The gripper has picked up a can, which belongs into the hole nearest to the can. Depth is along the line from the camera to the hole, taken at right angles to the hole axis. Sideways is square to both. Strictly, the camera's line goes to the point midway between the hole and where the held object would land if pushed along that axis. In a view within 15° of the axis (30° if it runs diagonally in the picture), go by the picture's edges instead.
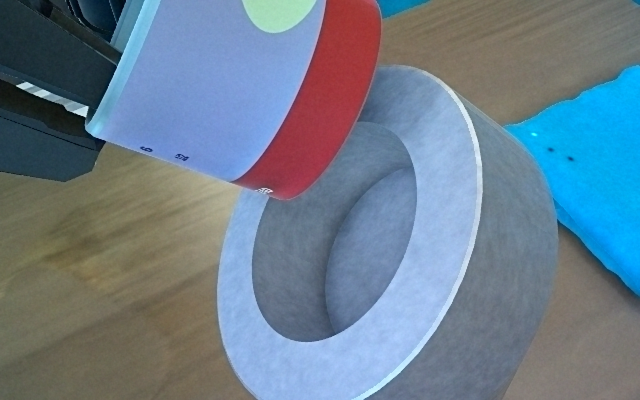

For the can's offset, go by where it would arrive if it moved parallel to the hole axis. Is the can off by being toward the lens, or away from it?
Away from the lens, 14.8 mm.
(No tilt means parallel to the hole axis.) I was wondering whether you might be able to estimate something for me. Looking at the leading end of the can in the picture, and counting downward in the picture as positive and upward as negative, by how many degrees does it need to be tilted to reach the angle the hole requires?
+6°
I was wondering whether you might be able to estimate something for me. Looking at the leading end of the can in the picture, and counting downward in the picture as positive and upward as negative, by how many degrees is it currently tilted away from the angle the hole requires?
-6°
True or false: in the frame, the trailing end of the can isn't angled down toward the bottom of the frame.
False
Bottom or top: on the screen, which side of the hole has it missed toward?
top
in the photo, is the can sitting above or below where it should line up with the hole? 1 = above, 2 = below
1
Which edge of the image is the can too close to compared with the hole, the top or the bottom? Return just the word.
top
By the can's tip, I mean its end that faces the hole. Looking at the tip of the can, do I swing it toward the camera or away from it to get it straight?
Away
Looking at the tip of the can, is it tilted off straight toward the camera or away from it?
Toward
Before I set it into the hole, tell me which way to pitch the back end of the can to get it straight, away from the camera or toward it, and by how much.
Toward the camera by 13°
